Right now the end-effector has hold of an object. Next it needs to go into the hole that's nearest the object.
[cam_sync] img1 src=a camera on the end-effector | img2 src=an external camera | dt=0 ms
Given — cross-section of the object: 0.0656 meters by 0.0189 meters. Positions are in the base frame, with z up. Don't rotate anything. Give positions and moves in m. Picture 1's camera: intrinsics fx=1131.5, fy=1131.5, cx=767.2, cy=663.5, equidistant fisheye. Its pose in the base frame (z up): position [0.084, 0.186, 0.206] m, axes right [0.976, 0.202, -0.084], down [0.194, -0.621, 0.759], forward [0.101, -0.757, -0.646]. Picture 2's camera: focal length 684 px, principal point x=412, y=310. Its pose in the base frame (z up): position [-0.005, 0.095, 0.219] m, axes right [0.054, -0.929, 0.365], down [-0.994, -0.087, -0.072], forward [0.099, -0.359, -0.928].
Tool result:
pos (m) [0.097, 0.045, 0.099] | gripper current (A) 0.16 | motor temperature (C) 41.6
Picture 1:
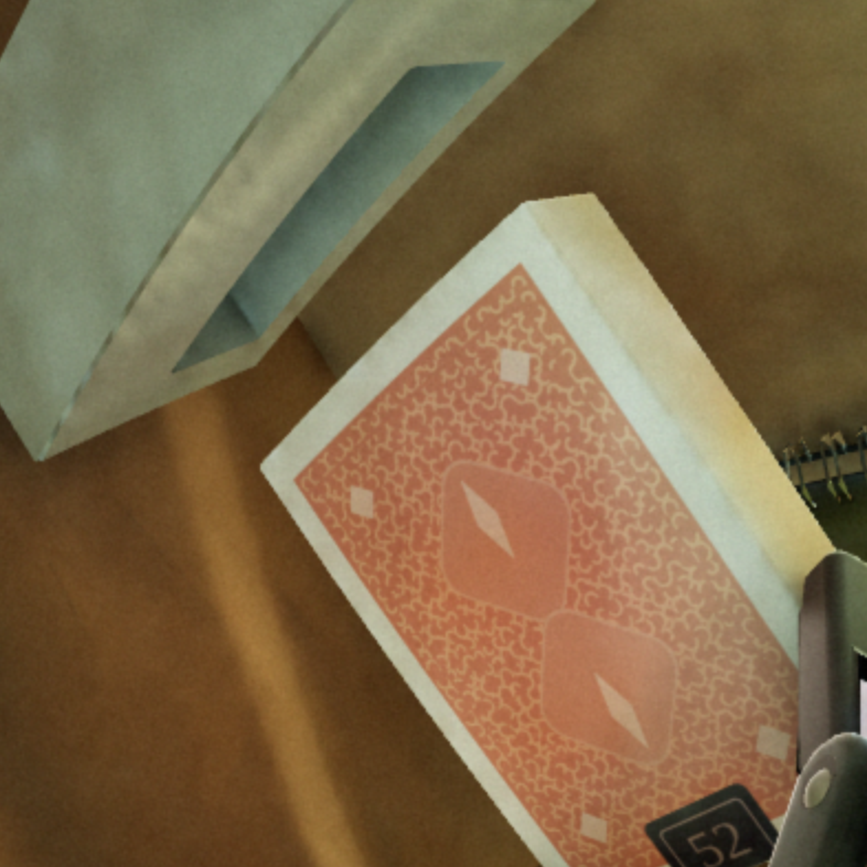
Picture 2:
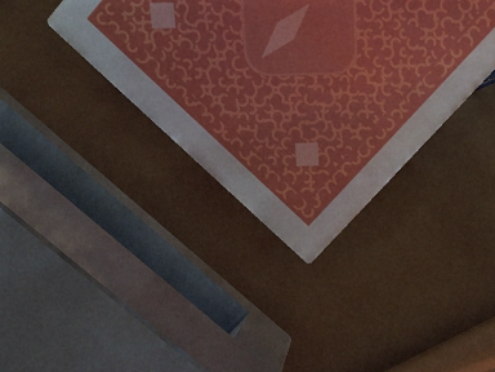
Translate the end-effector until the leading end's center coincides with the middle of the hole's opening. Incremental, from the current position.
[-0.015, 0.015, -0.003]

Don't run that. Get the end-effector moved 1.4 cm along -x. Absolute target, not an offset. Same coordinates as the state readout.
[0.083, 0.045, 0.099]
